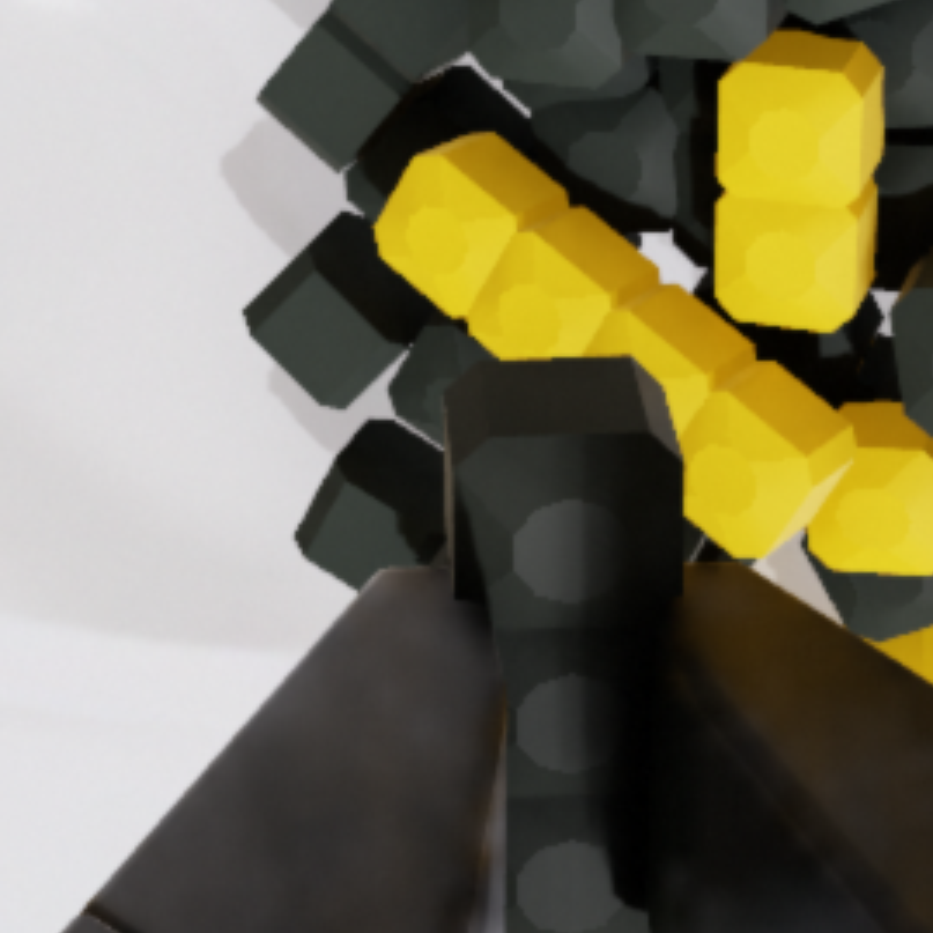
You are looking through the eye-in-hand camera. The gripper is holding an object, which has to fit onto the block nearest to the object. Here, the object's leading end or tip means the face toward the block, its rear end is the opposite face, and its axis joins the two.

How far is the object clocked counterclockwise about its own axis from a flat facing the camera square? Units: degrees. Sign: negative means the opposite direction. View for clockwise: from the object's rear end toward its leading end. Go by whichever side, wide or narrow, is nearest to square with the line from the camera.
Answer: -8
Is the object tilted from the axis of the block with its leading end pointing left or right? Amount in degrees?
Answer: left, 23°
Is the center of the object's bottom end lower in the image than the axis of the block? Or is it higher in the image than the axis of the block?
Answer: lower
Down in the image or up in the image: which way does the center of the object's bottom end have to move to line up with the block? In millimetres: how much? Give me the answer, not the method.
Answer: up, 2.2 mm
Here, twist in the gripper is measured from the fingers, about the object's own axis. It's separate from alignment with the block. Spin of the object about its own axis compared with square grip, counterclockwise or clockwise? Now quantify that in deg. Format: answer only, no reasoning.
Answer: counterclockwise, 1°
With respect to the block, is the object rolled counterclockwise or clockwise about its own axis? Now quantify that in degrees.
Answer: 0°
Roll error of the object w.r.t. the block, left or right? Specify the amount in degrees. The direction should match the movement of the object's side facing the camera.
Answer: 0°
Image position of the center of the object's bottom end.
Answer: (553, 620)
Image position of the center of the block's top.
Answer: (781, 205)
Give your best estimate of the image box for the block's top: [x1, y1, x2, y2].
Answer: [709, 70, 859, 338]
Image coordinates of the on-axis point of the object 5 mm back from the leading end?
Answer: (565, 688)
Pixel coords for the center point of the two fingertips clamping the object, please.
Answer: (536, 693)
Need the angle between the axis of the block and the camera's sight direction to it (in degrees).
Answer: 26°
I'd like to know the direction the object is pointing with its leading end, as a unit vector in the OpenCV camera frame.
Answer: [-0.03, -0.38, 0.92]
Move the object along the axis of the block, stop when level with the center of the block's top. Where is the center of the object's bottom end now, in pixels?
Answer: (787, 246)
